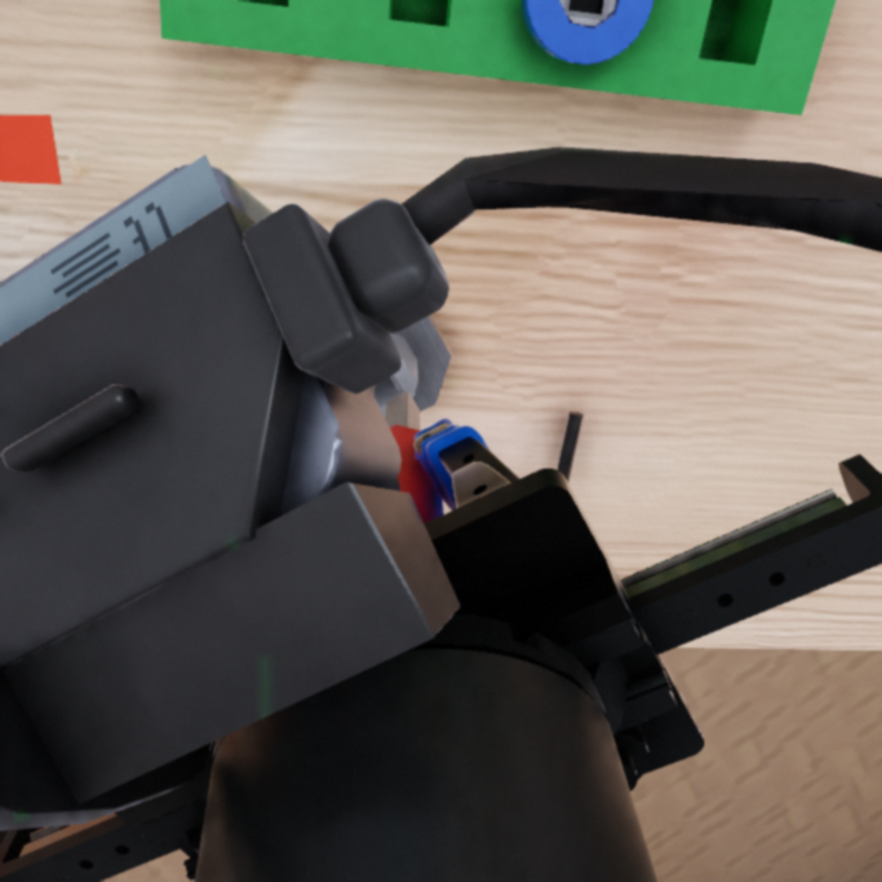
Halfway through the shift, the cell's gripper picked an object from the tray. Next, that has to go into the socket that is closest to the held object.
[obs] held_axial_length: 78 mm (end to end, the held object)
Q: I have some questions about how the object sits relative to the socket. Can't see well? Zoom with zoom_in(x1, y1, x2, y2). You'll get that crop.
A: zoom_in(320, 320, 500, 500)
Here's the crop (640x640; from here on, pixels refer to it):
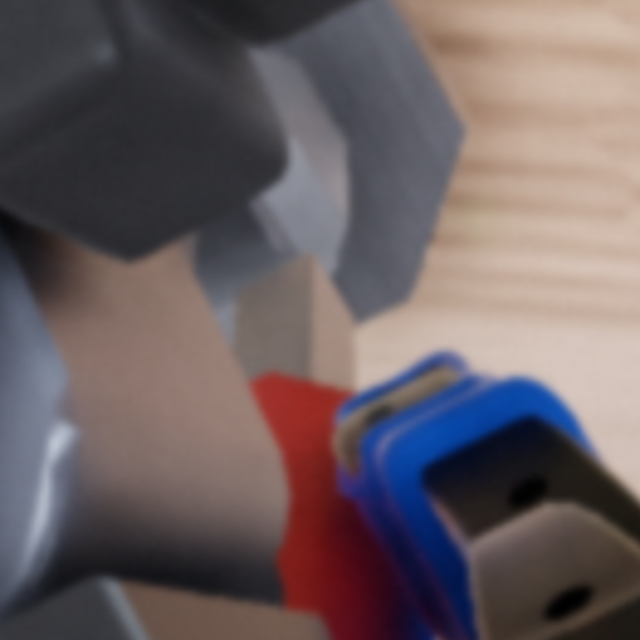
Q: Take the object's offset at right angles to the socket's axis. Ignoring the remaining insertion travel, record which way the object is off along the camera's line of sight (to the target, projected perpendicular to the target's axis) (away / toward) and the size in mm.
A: Toward, 3.4 mm
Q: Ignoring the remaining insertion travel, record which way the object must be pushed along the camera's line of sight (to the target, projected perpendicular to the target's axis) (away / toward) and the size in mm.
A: Away, 3.4 mm
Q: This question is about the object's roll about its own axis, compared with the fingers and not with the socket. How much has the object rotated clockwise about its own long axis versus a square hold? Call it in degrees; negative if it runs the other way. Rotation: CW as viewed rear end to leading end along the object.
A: -0.5
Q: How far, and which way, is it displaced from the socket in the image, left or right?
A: 8.1 mm right
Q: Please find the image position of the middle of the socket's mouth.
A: (207, 239)
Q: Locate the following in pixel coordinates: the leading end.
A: (295, 296)
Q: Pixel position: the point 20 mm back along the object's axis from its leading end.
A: (292, 402)
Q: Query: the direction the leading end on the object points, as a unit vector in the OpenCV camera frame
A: [-0.03, -0.46, 0.89]
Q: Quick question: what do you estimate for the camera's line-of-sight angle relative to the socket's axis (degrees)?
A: 23.7
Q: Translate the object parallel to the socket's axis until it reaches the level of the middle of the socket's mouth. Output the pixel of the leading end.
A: (298, 211)
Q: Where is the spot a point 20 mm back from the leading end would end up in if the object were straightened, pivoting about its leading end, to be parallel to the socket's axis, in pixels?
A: (292, 402)
